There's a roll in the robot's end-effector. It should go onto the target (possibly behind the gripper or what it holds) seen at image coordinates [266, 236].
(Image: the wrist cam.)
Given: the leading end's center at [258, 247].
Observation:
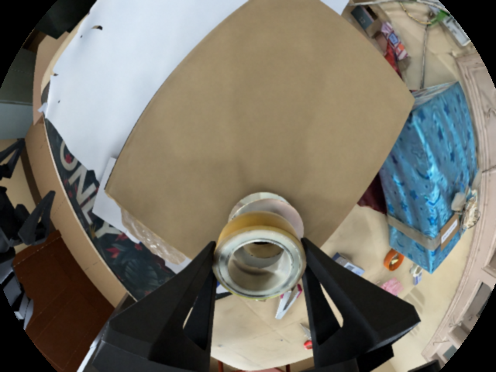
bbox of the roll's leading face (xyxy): [218, 210, 297, 278]
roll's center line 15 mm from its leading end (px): [259, 260]
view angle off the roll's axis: 31°
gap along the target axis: 7.4 mm
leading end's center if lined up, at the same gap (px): [267, 242]
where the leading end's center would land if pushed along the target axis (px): [257, 242]
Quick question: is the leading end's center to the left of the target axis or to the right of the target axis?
left
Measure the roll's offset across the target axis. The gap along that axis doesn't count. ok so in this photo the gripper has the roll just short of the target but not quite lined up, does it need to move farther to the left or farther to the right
farther to the right
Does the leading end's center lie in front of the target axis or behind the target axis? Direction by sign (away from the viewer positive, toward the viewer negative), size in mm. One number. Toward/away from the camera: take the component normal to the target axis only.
2.6
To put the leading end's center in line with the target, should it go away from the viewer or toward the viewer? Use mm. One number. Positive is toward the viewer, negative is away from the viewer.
2.6
